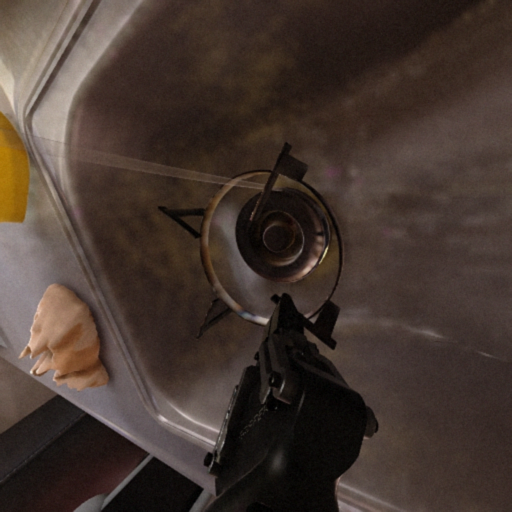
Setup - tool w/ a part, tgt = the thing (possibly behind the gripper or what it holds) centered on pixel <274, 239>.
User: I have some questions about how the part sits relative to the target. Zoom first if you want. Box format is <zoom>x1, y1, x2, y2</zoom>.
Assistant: <zoom>150, 120, 400, 370</zoom>
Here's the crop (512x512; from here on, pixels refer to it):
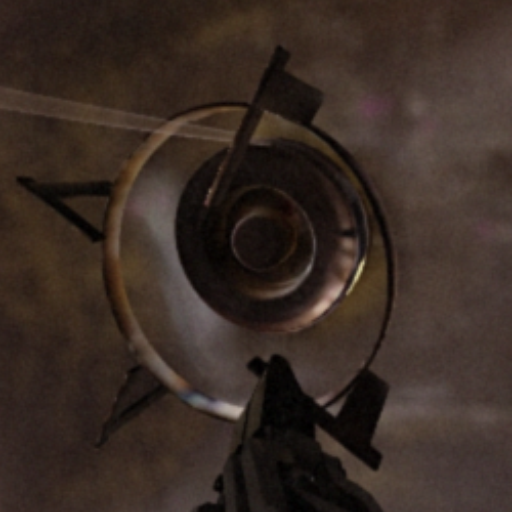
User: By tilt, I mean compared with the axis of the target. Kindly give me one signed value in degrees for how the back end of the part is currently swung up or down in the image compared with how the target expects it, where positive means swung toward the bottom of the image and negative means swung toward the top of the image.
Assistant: -5°
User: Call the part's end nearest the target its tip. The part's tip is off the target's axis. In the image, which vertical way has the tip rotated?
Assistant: Down
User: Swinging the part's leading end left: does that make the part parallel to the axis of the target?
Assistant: Yes
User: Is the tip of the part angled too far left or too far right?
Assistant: Too far right
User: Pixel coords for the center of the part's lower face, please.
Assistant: (232, 270)
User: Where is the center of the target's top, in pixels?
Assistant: (255, 244)
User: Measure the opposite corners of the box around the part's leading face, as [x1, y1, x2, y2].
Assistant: [116, 106, 396, 413]
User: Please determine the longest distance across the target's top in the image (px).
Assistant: 156 px
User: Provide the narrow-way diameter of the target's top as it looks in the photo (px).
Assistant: 139 px
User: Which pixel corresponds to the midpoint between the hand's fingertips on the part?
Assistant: (274, 357)
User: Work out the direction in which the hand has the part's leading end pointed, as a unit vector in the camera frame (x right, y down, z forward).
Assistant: [0.50, -0.21, 0.84]
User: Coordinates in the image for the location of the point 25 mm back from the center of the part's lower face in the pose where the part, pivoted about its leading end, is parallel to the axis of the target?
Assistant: (212, 283)
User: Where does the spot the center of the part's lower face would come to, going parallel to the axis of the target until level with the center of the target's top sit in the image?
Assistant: (266, 247)
